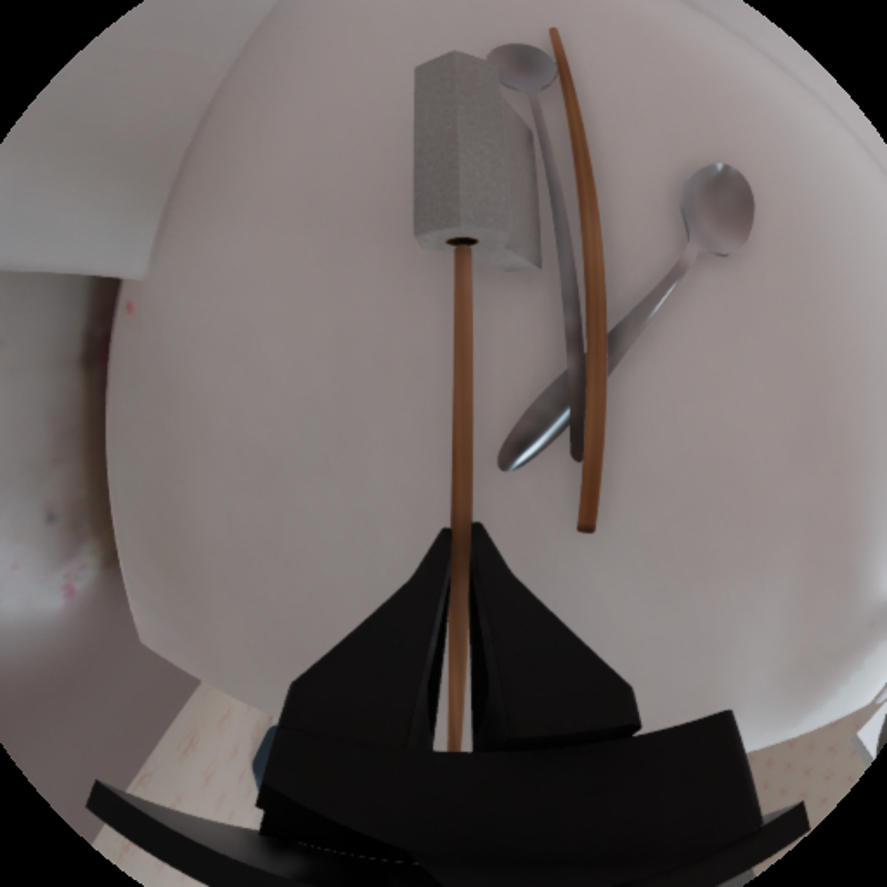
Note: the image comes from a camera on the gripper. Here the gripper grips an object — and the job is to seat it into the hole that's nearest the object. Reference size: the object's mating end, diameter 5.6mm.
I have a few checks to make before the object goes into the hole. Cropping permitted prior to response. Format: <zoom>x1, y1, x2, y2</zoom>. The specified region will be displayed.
<zoom>370, 140, 550, 320</zoom>
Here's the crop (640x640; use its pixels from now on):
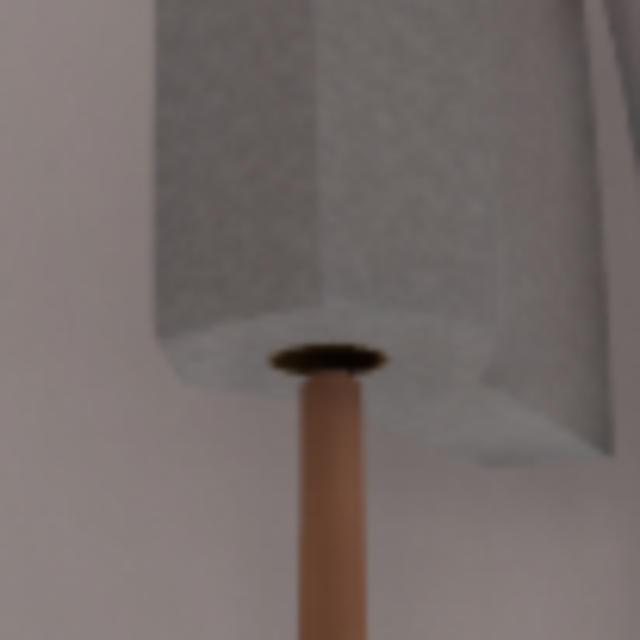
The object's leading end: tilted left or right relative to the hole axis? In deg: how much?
Right, 1 degree
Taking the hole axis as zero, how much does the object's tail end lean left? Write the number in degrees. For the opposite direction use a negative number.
1
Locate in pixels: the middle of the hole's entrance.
[328, 361]
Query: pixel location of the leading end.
[331, 375]
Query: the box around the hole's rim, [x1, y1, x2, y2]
[273, 345, 382, 375]
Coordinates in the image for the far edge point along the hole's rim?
[328, 375]
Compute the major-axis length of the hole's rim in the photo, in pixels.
109 px
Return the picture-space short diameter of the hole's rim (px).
29 px
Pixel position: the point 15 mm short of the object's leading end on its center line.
[332, 565]
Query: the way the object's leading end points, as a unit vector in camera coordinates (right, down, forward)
[0.00, -0.96, -0.29]
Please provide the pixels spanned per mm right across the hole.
13.2
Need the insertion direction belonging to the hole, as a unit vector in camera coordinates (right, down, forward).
[-0.01, -0.97, -0.25]
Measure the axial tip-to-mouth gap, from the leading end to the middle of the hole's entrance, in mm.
1.7 mm
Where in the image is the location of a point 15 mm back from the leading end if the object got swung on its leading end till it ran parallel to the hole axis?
[334, 564]
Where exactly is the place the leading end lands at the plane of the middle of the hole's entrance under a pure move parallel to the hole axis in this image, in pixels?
[330, 355]
